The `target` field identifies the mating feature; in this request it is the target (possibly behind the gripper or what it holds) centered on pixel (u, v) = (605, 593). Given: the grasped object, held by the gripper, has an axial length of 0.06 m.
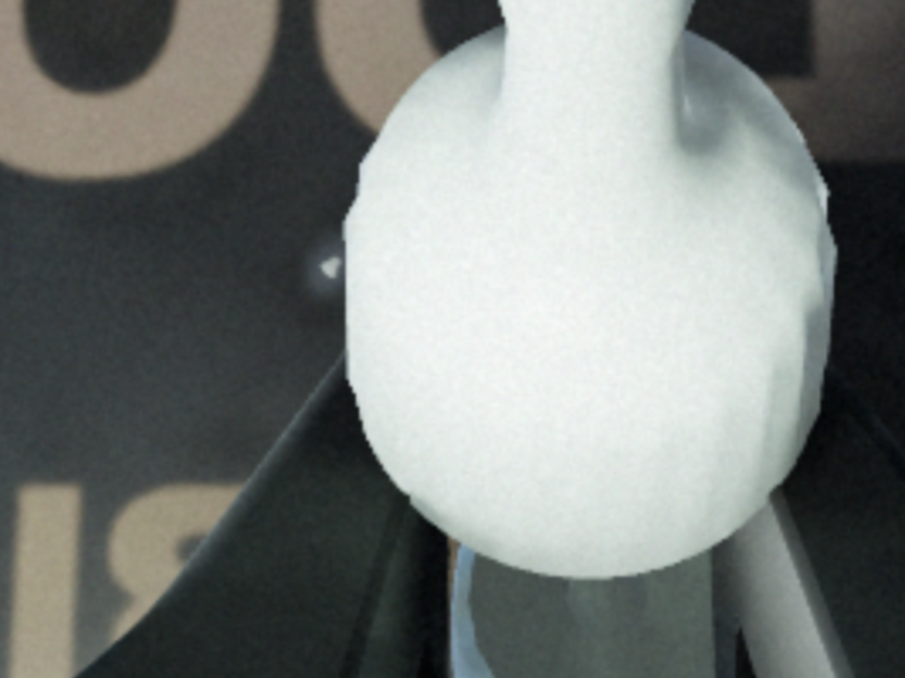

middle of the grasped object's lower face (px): [585, 354]
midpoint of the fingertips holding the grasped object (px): [579, 407]
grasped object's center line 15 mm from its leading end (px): [590, 164]
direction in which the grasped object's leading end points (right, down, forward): [0.03, 0.53, 0.85]
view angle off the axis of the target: 4 deg
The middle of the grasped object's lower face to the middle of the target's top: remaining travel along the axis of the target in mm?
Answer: Unclear from nearly end-on: probably 19 to 32 mm. A look from the side would settle it.
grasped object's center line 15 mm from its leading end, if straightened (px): [558, 283]
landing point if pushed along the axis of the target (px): [616, 436]
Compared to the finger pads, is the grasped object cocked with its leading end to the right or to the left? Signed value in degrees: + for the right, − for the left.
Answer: 0
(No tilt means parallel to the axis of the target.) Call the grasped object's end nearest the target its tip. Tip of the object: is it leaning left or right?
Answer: Left.
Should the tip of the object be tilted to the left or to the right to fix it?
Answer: The tip should be tilted to the right.
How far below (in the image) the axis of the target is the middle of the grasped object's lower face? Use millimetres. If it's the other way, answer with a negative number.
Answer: -7
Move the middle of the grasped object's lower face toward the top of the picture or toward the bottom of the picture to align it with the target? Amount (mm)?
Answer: down, 7 mm
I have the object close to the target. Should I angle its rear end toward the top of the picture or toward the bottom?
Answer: Bottom
